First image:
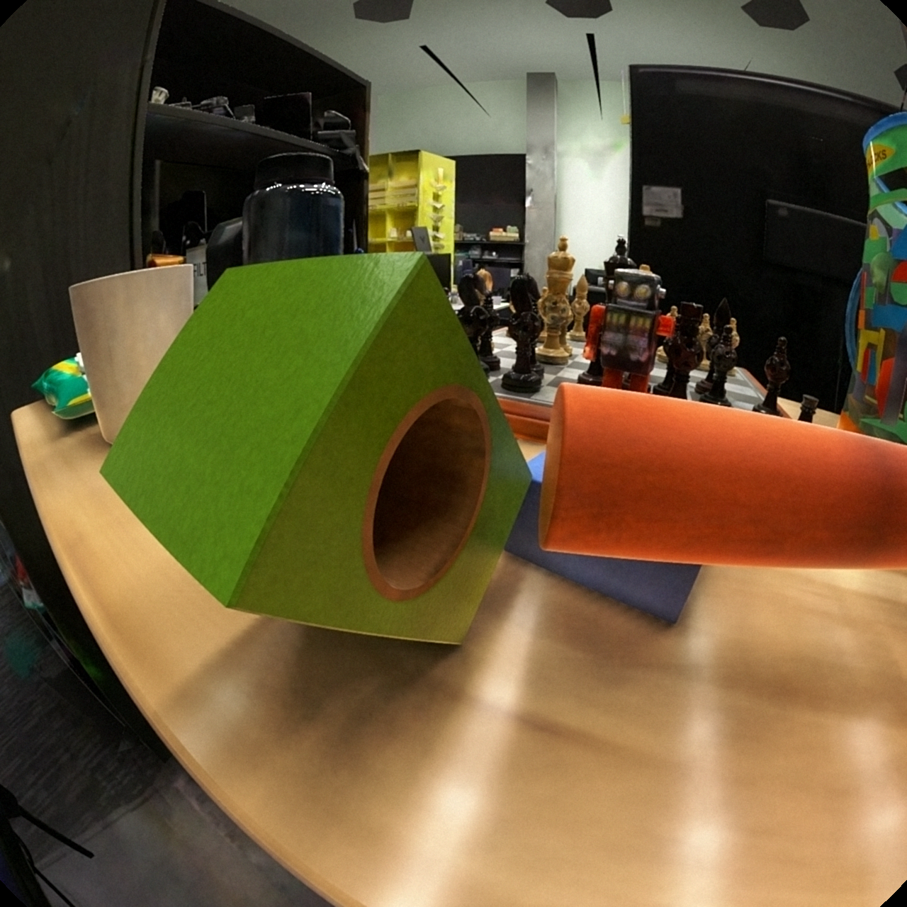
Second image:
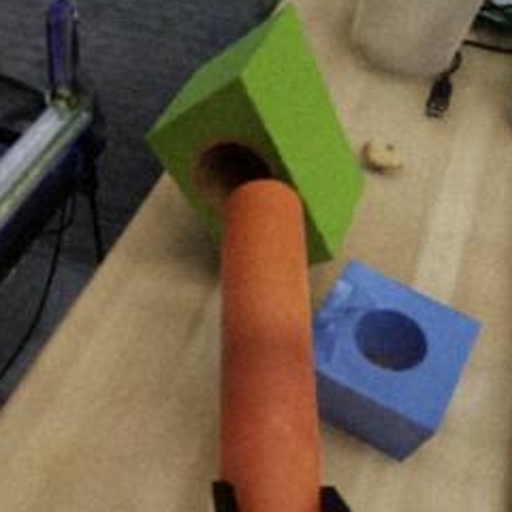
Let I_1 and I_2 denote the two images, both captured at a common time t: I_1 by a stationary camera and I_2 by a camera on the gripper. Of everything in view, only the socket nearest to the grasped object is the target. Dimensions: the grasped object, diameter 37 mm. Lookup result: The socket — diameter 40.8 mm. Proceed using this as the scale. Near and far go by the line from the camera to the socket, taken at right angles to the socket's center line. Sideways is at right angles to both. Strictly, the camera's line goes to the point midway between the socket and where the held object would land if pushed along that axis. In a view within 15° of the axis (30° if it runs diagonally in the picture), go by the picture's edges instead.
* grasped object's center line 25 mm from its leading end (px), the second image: (263, 256)
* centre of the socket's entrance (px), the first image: (438, 497)
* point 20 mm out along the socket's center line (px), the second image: (219, 212)
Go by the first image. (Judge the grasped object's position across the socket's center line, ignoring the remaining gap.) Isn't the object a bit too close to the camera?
No
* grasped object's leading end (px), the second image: (262, 214)
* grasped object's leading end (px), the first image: (549, 465)
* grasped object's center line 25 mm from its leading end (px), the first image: (656, 478)
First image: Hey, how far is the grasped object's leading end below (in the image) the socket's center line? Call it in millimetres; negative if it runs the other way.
-13.1
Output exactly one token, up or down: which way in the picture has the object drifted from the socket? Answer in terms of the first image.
up
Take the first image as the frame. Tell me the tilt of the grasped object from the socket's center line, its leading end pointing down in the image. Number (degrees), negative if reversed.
10
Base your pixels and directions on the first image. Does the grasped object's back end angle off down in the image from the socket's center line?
no
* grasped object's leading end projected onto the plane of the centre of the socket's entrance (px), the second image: (274, 192)
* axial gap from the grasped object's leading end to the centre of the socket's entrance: 16.5 mm
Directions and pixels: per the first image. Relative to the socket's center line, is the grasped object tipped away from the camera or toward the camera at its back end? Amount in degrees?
away, 20°
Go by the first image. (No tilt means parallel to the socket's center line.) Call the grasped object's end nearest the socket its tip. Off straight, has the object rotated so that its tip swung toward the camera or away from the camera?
Toward the camera
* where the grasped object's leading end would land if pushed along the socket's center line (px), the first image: (484, 448)
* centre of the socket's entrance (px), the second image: (235, 185)
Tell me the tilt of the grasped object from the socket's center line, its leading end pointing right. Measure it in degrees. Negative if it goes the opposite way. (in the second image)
-21
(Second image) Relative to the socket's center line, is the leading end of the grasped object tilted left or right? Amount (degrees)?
left, 21°
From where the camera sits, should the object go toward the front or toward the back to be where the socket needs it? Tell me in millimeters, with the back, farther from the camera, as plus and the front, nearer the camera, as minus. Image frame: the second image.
+9.3 mm
